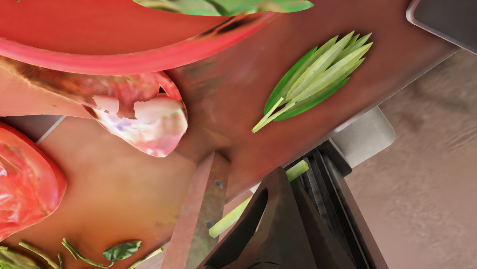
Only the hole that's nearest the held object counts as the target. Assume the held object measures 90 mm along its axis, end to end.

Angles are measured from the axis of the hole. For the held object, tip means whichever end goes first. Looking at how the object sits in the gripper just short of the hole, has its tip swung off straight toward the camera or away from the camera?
Its tip has swung 16° away from the camera.

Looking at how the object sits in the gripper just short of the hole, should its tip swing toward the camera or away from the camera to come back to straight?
Its tip should swing 16° toward the camera.

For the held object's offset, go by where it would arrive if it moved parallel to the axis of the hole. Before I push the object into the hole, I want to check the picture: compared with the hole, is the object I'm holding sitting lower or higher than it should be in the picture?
lower

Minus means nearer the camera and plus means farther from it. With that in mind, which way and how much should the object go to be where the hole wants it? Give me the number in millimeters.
+16.3 mm
